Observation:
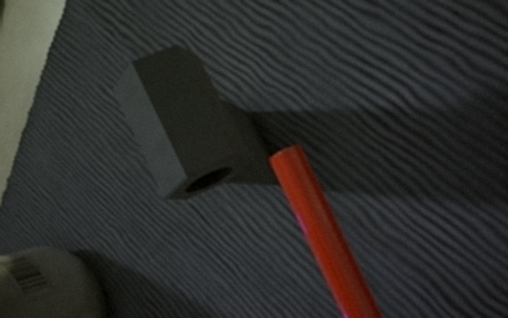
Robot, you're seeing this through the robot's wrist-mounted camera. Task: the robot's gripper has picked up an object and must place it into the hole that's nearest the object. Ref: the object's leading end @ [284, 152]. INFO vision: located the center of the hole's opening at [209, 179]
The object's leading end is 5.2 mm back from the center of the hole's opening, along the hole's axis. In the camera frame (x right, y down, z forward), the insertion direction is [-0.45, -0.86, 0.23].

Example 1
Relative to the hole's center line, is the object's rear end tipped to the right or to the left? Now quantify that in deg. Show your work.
Leading end at [284, 152]
30 mm back along its center line: [345, 279]
If it were straight, that would be at [351, 277]
The difference has a component of 5.6 px to the left
At about 4.8 px/mm, that's 5.6 / 4.8 = 1.2 mm
Its rear end leans asin(1.2 / 30) = 2° that way, so its leading end points to the right
=> left, 2°

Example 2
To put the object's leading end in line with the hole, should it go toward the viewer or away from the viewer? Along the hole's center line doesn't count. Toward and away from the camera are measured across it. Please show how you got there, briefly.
Leading end at [284, 152], hole at [209, 179]
Gap along the axis ≈ 5.2 mm
Pushed straight in, it lands at [273, 131]
Its miss has a component of 13.4 px toward the viewer
Scale that way ≈ 1.06 px/mm
Offset = 13.4 / 1.06 = 12.6 mm
=> away

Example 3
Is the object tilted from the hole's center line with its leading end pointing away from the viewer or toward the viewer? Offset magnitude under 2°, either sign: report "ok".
toward
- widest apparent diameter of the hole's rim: 53 px
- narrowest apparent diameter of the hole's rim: 12 px
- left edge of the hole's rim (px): [185, 192]
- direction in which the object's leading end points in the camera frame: [-0.42, -0.89, 0.16]
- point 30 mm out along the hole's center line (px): [265, 294]
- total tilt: 5°
